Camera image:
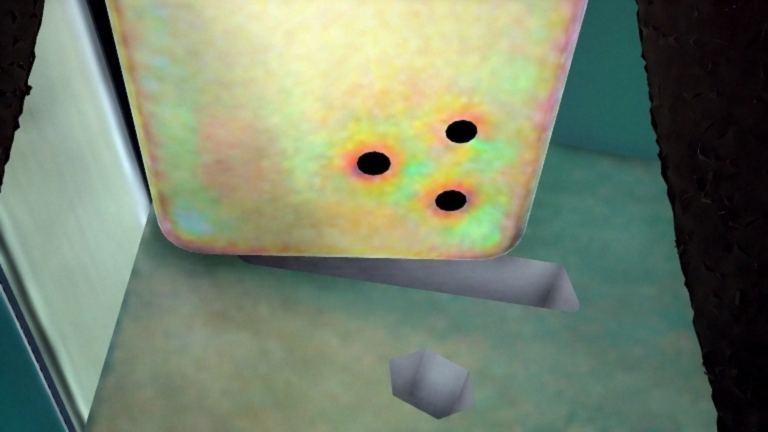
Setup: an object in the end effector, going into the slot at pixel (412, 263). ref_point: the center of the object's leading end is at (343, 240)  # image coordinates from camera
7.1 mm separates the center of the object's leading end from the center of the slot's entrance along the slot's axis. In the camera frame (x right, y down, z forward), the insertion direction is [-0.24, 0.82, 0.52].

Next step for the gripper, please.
Tilt the object's tail end 8° to the right and 18° away from the viewer, pivoting on its leading end. Move the object 11 mm to the right and 10 mm away from the viewer. Then slide it straight in.
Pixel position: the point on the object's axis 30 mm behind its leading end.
(346, 74)
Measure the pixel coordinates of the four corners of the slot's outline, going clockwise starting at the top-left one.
(241, 212), (563, 264), (583, 314), (234, 261)
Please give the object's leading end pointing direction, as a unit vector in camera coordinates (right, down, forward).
[-0.05, 0.66, 0.75]
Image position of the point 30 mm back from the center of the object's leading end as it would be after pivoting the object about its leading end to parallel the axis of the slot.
(394, 45)
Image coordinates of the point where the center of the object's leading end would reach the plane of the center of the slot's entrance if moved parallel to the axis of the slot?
(332, 279)
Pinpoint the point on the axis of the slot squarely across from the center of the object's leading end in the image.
(424, 226)
